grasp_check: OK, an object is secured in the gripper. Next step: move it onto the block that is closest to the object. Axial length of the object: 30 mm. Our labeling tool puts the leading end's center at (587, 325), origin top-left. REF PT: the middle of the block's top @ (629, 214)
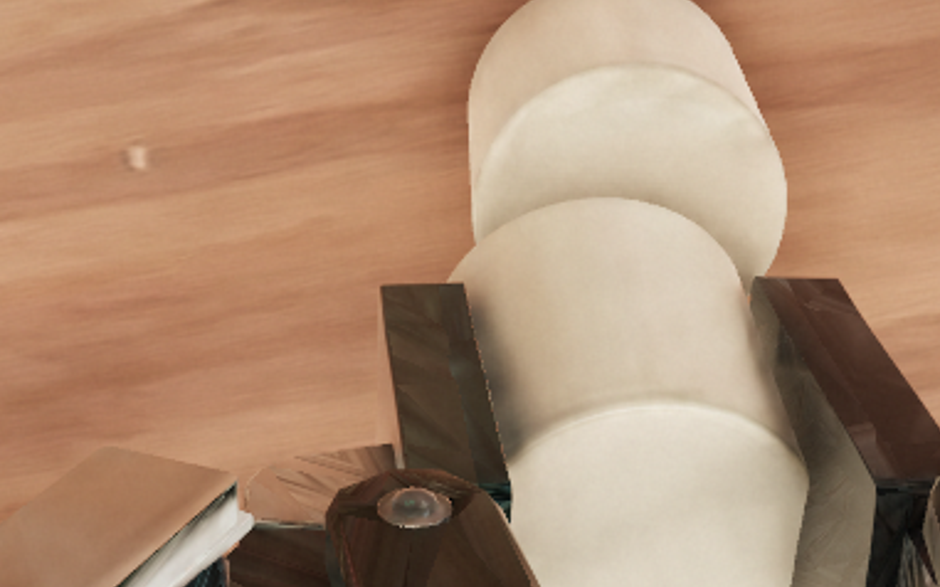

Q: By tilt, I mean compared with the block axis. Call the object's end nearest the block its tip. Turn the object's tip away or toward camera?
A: away
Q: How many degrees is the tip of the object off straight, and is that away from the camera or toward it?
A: 10°, toward the camera
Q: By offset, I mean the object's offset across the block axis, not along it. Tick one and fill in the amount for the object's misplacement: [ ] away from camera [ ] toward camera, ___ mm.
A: Away from camera, 8.7 mm
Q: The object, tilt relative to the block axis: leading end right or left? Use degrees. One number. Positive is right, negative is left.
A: -1
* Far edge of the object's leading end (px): (614, 442)
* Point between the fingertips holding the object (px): (599, 380)
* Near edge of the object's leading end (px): (556, 197)
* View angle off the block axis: 23°
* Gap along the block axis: 2.9 mm
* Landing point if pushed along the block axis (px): (584, 312)
